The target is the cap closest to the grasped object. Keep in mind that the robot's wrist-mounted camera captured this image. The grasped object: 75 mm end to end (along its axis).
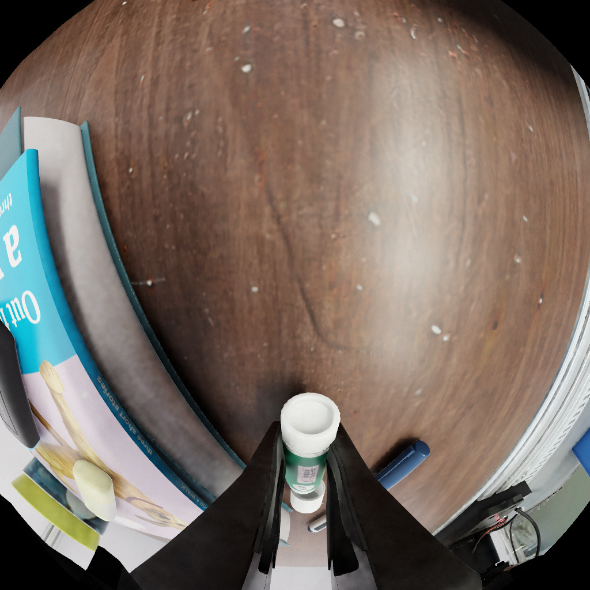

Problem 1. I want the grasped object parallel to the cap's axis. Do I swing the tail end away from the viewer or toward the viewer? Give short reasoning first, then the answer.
Leading end at (303,482)
50 mm back along its center line: (307,447)
If it were straight, that would be at (308,427)
The difference has a component of 18.3 px toward the viewer
At about 1.8 px/mm, that's 18.3 / 1.8 = 10.2 mm
Its tail end leans asin(10.2 / 50) = 12° that way, so its leading end points away from the viewer
Answer: Away
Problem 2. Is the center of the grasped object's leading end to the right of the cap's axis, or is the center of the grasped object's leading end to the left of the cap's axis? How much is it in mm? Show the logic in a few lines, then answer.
Leading end at (303,482), cap at (308,486)
Gap along the axis ≈ 4.4 mm
Pushed straight in, it lands at (302,486)
Its miss has a component of 5.3 px to the left
Scale that way ≈ 1.78 px/mm
Offset = 5.3 / 1.78 = 3.0 mm
Answer: Left, 3.0 mm
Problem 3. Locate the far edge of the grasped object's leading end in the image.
(304,471)
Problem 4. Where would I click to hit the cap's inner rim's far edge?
(309,475)
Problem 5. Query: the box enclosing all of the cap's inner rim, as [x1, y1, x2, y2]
[293, 475, 322, 498]
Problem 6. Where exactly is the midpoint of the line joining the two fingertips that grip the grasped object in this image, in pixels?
(307,432)
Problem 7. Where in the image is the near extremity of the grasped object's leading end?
(301,494)
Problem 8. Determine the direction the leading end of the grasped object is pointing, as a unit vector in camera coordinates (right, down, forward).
[-0.01, 0.87, 0.49]
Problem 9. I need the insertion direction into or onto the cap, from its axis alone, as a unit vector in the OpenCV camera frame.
[-0.02, 0.95, 0.31]
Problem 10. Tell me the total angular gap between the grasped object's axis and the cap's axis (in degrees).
12 degrees
